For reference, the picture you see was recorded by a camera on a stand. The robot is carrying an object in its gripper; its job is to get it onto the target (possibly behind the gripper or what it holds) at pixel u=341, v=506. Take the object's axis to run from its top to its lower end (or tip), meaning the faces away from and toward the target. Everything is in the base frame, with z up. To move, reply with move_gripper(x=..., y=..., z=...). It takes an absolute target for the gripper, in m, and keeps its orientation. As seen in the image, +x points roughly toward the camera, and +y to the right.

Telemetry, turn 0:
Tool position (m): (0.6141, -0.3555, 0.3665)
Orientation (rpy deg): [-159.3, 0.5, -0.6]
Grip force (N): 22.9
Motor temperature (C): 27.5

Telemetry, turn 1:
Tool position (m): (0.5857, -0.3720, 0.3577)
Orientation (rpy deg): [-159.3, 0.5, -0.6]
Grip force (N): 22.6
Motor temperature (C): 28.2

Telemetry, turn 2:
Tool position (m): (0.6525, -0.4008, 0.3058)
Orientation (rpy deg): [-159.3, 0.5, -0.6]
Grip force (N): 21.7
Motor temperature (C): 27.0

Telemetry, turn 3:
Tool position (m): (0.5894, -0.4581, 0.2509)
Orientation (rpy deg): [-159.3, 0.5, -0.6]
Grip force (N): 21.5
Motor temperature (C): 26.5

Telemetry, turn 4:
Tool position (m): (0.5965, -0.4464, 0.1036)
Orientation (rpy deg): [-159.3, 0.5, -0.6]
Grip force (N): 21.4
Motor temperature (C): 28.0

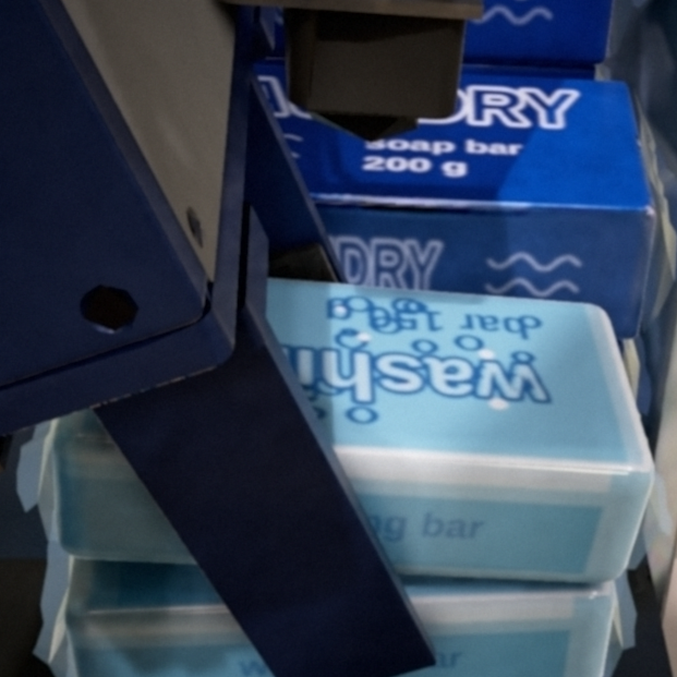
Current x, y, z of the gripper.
(0.5965, -0.4464, 0.1036)
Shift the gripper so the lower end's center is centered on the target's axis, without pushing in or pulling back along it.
move_gripper(x=0.5961, y=-0.4471, z=0.1036)
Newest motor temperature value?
28.0 C
